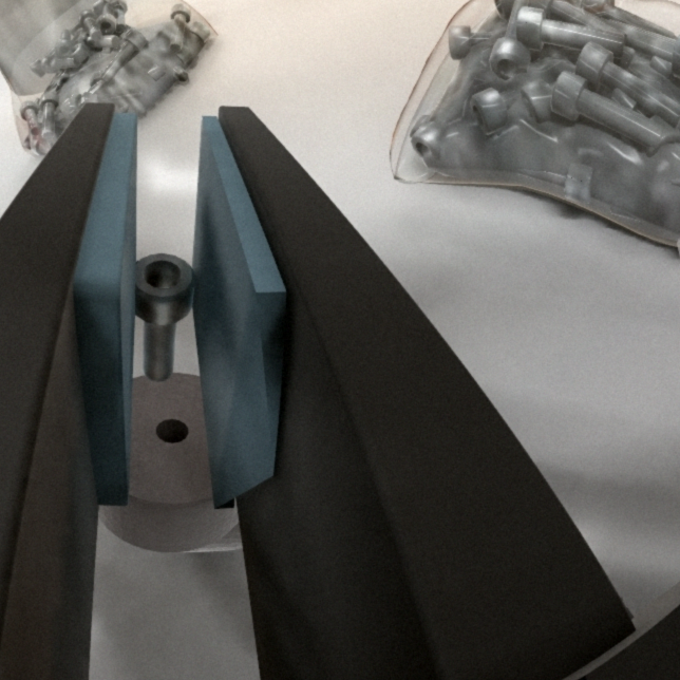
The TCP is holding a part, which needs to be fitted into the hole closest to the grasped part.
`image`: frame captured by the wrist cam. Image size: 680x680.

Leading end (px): (157, 370)
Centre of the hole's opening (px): (172, 430)
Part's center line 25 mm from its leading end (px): (162, 278)
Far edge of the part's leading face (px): (158, 357)
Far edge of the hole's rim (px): (172, 419)
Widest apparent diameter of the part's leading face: 30 px
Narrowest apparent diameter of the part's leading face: 25 px
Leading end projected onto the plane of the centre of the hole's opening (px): (156, 420)
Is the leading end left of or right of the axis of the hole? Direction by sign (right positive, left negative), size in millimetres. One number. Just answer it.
-3.0
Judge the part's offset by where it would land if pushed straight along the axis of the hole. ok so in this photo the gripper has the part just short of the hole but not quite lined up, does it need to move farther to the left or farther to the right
farther to the right
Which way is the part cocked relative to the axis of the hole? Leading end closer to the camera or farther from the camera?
Farther
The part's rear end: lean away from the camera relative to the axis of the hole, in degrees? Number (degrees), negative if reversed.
-15.0
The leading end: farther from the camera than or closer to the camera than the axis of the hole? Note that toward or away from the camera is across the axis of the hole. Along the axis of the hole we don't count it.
Farther
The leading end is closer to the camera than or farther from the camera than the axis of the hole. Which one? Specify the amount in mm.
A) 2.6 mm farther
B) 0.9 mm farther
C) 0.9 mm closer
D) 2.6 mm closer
A
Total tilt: 15.0 degrees
